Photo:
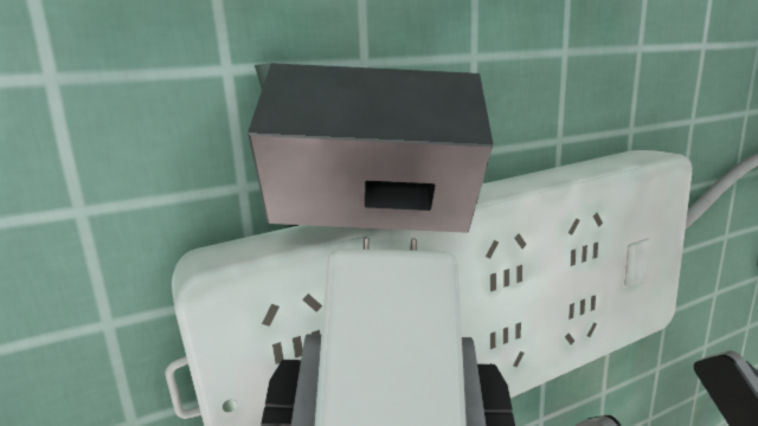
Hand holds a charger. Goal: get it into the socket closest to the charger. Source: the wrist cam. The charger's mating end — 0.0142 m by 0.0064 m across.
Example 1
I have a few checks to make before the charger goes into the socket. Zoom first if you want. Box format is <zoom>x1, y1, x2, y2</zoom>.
<zoom>190, 76, 540, 426</zoom>
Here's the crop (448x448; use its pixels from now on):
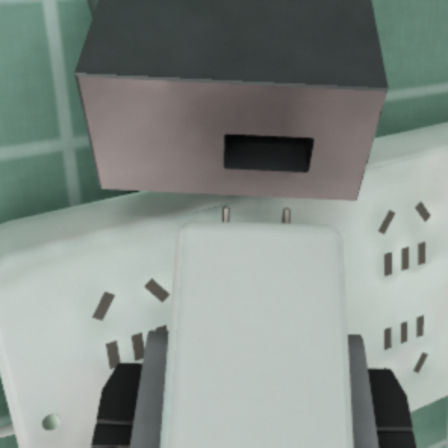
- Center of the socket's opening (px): [267, 153]
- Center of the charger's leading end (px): [256, 212]
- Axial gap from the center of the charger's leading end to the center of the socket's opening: 8 mm
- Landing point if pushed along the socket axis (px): [256, 185]
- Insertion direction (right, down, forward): [0.03, -0.75, 0.66]

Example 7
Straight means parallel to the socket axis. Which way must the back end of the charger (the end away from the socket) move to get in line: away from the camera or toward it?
Toward it

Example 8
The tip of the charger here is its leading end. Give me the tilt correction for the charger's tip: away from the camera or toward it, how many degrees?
Away from the camera, 15°

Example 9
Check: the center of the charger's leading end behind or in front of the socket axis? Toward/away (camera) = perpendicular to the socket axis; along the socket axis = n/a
Behind

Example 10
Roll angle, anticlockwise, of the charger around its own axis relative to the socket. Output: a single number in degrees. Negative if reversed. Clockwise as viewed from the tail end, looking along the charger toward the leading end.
1
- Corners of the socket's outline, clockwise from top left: [224, 133], [314, 138], [308, 172], [223, 168]
